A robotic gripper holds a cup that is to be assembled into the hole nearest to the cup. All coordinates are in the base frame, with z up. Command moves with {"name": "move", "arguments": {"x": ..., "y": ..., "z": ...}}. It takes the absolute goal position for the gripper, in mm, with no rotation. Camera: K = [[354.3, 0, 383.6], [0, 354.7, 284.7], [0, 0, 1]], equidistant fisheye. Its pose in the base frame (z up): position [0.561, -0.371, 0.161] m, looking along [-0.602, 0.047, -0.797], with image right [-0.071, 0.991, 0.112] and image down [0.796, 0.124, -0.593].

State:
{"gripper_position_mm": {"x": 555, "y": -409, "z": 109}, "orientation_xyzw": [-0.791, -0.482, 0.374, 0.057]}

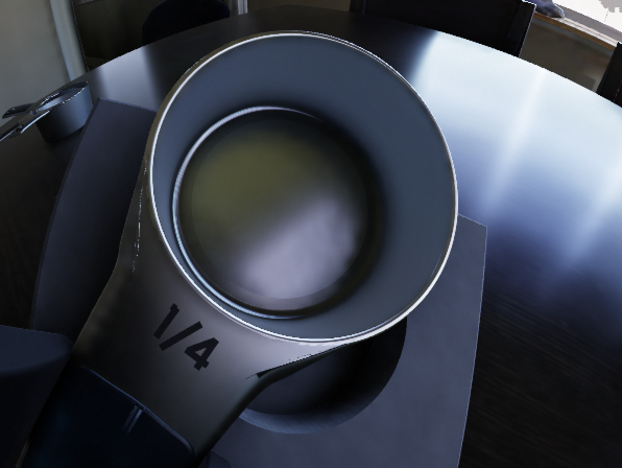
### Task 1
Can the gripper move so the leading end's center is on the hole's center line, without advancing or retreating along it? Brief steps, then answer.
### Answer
Now at {"x": 555, "y": -409, "z": 109}
Move by {"x": 19, "y": 9, "z": -16}
x: 555 + 19 = 574
y: -409 + 9 = -400
z: 109 - 16 = 93
Final answer: {"name": "move", "arguments": {"x": 574, "y": -400, "z": 93}}
